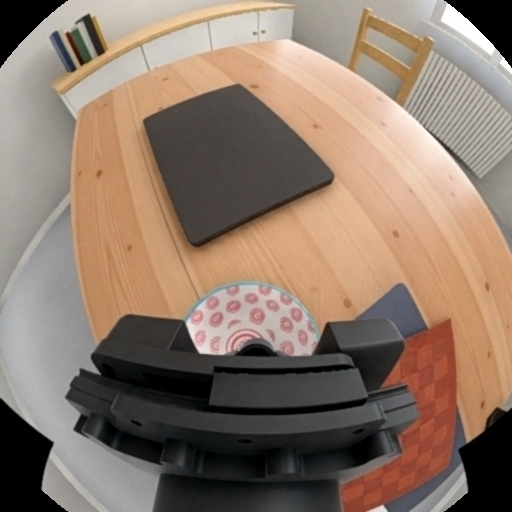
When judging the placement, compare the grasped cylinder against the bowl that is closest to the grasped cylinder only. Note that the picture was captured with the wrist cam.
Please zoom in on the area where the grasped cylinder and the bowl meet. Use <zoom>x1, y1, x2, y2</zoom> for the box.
<zoom>150, 220, 400, 470</zoom>
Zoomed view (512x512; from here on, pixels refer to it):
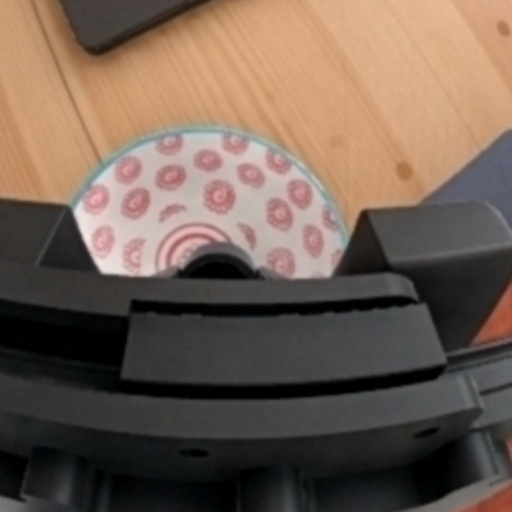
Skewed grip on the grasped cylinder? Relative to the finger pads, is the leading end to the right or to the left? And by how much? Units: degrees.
Can't tell exactly from this view: probably between 36° left and 9° right. I'd look again from closer, or from another side.
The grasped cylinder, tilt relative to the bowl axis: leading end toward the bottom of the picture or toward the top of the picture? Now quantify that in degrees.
Unclear from this view: somewhere between 43° up and 5° down. A closer look or another angle would help.
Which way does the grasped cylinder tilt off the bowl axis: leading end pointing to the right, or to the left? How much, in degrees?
Hard to tell from this view: probably between 38° left and 8° right. I'd look again from closer, or from another side.
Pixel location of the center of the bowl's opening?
[200, 274]
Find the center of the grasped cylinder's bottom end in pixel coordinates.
[219, 276]
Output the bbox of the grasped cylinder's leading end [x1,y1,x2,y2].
[181, 240, 256, 310]
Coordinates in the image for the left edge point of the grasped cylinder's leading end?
[181, 275]
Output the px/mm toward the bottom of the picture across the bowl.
2.5
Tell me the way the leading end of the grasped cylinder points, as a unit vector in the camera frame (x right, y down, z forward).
[0.02, 0.20, 0.98]
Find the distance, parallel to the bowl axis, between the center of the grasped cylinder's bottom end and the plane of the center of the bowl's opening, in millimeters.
Can't tell exactly from nearly end-on: probably 0 to 13 mm. A side view would help.
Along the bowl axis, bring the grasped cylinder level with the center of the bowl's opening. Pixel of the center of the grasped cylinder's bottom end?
[219, 275]
